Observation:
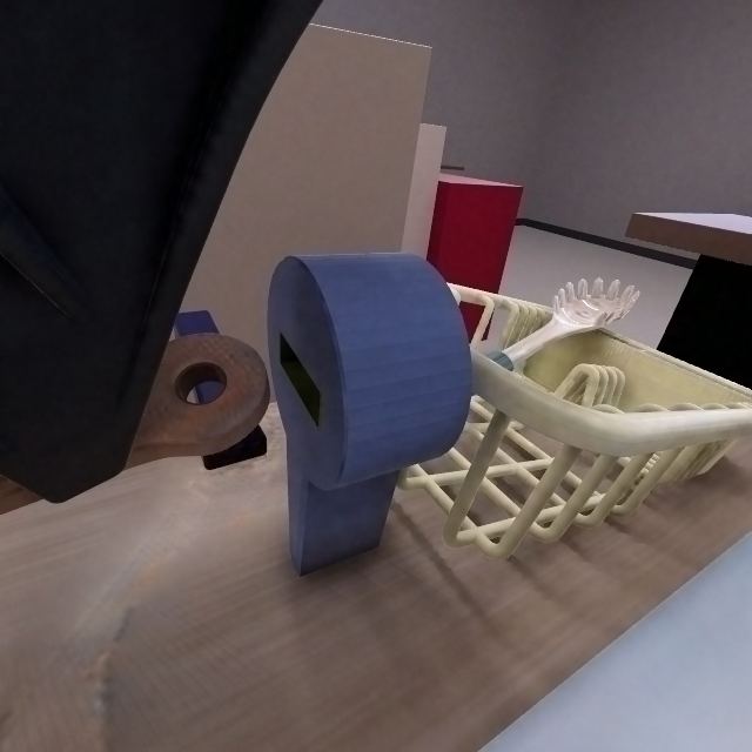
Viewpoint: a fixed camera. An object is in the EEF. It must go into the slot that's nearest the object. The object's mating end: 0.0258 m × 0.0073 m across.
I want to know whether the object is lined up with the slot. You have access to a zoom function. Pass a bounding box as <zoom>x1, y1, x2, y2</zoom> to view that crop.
<zoom>100, 270, 370, 540</zoom>
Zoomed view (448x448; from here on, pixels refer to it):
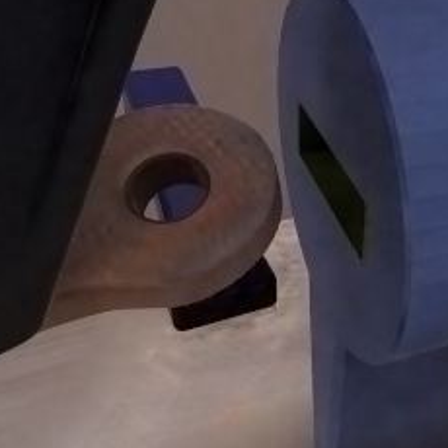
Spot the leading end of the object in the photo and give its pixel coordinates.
(274, 166)
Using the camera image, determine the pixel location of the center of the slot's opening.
(328, 175)
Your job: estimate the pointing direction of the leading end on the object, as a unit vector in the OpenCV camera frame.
[0.88, -0.33, 0.33]
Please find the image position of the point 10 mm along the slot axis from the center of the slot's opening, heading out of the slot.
(255, 187)
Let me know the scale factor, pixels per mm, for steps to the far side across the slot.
2.0
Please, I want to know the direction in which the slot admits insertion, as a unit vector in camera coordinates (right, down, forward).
[0.88, -0.16, 0.45]
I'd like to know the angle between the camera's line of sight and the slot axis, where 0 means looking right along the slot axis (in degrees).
74
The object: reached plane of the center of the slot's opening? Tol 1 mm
No
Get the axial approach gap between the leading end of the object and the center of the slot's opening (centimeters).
0.74
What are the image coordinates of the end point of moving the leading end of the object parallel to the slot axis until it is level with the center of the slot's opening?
(328, 158)
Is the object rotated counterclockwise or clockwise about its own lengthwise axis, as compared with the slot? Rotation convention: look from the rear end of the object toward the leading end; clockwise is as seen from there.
Clockwise
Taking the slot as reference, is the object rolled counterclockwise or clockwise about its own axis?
Clockwise
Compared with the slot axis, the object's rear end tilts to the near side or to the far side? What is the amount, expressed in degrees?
7° to the far side
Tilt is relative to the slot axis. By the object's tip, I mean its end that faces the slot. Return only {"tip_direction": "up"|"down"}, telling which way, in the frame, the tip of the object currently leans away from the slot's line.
{"tip_direction": "up"}
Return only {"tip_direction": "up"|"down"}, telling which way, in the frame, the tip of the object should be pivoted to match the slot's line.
{"tip_direction": "down"}
